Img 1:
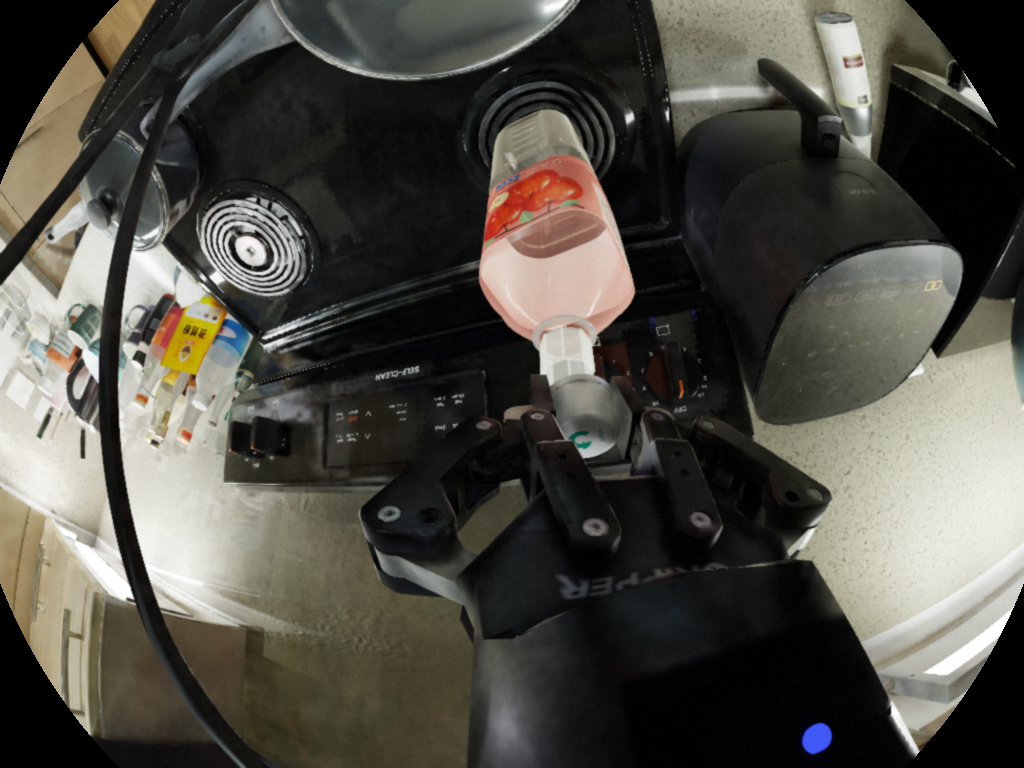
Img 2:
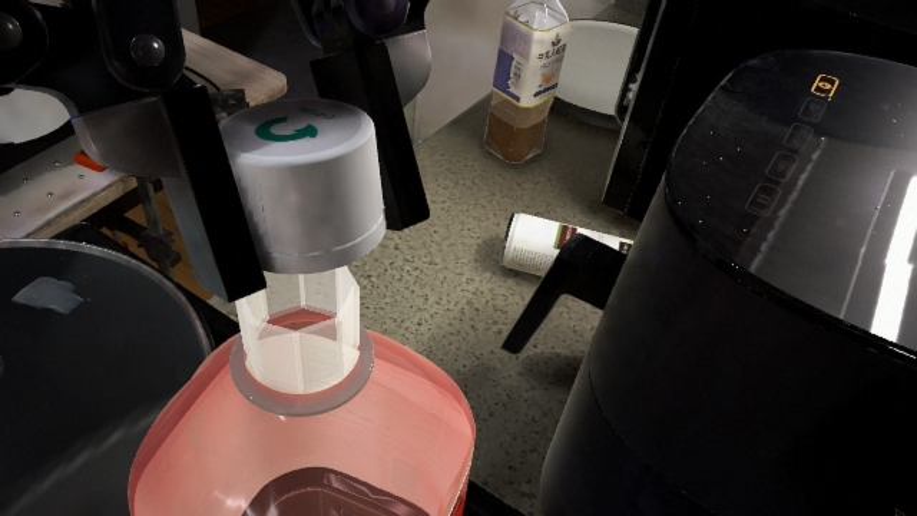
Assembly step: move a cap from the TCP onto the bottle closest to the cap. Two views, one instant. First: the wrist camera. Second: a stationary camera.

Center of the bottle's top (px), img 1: (567,374)
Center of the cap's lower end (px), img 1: (578,398)
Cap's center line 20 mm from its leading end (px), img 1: (584,432)
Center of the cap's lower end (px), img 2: (308,231)
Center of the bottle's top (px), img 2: (296,288)
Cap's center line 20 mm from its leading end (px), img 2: (294,141)
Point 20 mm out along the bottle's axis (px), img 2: (291,218)
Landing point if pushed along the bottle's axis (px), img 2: (311,277)
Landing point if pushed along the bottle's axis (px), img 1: (576,373)
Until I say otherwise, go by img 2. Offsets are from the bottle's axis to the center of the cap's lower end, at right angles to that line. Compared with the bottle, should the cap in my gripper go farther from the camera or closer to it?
It should go closer to the camera.
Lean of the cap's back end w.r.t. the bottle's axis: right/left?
Left
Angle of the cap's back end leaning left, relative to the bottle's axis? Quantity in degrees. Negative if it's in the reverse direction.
5
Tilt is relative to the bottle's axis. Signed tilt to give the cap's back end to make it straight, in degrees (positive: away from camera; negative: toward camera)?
-11°
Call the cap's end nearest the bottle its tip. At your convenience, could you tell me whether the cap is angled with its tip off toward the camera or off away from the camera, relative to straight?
Toward
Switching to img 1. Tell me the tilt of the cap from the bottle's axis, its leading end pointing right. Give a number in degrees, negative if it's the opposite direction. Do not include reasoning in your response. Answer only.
-3
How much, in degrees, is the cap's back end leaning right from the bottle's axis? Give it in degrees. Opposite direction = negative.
3
